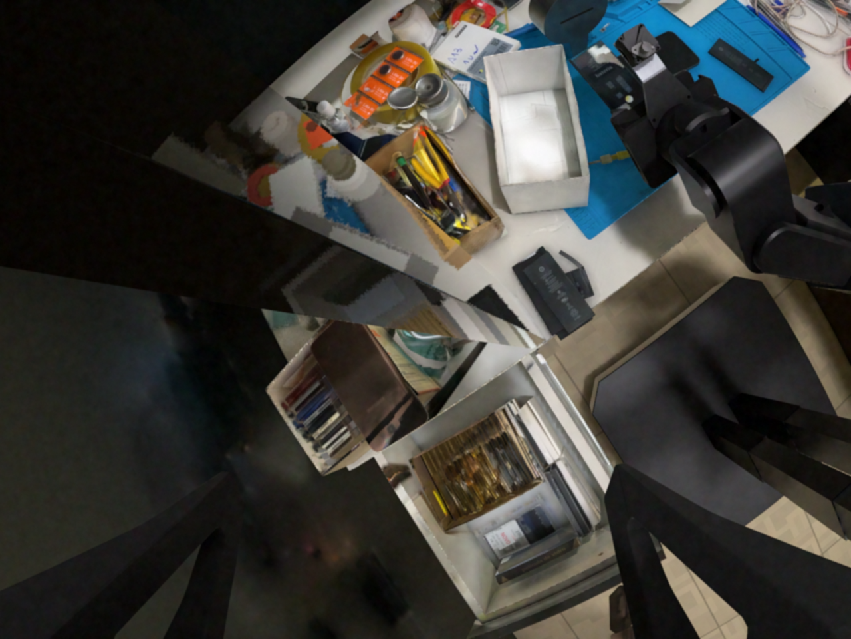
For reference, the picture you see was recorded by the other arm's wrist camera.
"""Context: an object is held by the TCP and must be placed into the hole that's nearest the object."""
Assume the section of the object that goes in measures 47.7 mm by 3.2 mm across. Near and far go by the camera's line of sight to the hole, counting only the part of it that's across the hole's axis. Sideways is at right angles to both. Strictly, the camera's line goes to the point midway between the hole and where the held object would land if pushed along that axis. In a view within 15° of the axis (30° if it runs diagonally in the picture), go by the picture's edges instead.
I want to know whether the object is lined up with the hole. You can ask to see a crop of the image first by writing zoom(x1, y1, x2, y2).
zoom(490, 0, 640, 150)
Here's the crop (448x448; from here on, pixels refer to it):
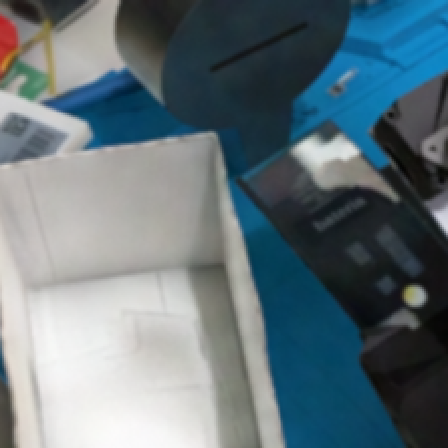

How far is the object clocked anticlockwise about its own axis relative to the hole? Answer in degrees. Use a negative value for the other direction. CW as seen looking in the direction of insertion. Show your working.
Across its leading end, its midline runs from (234, 179) to (328, 120)
Matched to the hole, that would run from (233, 174) to (329, 125)
So it's rolled about 8° anticlockwise
Final answer: +8
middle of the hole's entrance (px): (259, 46)
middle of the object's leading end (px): (282, 149)
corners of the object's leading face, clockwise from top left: (234, 176), (328, 118), (329, 123), (235, 181)
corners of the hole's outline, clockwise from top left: (209, 66), (307, 20), (307, 27), (210, 73)
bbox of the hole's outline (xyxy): [209, 20, 307, 73]
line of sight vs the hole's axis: 55°
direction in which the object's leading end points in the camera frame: [-0.43, -0.87, 0.22]
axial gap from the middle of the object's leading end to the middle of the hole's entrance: 45.9 mm
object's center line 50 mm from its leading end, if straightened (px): (359, 237)
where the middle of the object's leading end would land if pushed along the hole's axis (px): (214, 78)
